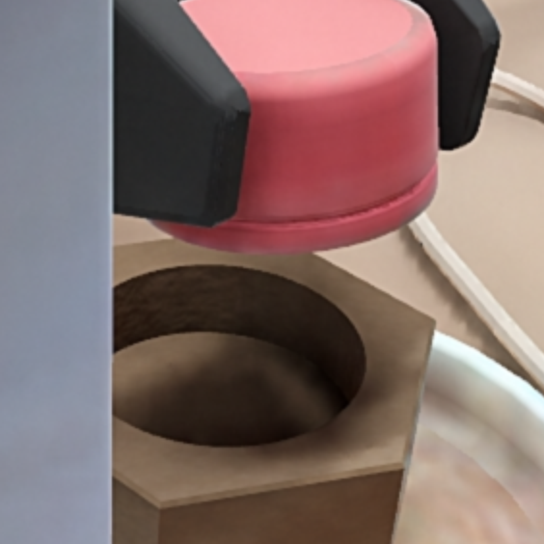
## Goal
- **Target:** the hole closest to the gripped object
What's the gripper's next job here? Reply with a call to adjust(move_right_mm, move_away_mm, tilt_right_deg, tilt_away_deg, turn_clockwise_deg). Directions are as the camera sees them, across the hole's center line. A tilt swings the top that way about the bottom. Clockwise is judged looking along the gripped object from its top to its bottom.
adjust(-5.8, 3.4, 6, -8, 0)
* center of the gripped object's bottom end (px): (284, 188)
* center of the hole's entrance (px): (217, 349)
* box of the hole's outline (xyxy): [70, 264, 366, 446]
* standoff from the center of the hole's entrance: 25.2 mm
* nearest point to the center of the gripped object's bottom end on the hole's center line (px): (231, 167)
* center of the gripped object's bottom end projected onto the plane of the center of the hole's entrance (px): (265, 371)
